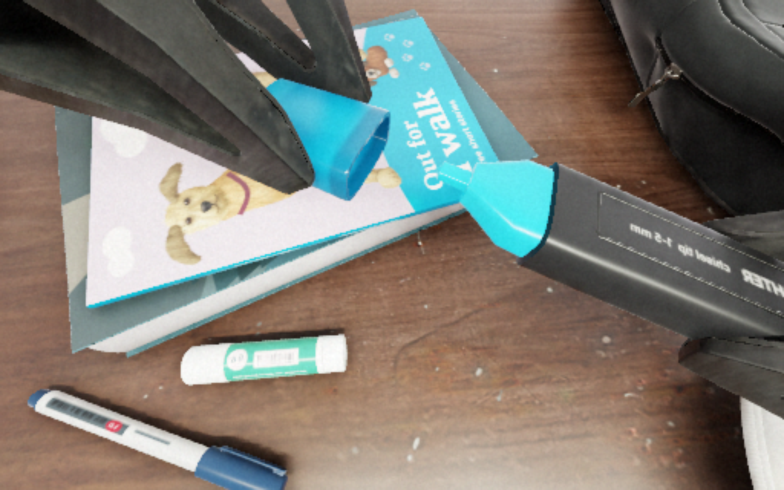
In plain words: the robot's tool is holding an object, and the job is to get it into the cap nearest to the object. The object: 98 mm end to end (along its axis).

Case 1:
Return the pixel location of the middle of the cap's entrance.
(369, 155)
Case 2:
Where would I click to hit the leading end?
(436, 168)
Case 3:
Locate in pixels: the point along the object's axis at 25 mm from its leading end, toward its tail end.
(535, 211)
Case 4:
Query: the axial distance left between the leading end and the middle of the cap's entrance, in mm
17.6
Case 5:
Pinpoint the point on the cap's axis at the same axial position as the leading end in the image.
(434, 179)
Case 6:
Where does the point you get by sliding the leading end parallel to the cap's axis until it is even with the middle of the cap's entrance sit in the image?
(369, 143)
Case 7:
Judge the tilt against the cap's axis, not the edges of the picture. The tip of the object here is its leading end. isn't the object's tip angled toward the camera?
yes
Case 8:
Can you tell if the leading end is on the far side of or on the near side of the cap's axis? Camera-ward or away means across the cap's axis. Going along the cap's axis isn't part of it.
near side
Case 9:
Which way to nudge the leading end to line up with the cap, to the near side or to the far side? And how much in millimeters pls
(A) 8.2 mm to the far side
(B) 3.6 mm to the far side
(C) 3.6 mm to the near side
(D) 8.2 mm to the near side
B
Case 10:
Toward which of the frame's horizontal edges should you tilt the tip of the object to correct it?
Toward the bottom edge
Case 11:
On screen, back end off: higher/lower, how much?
Lower, 3.1°
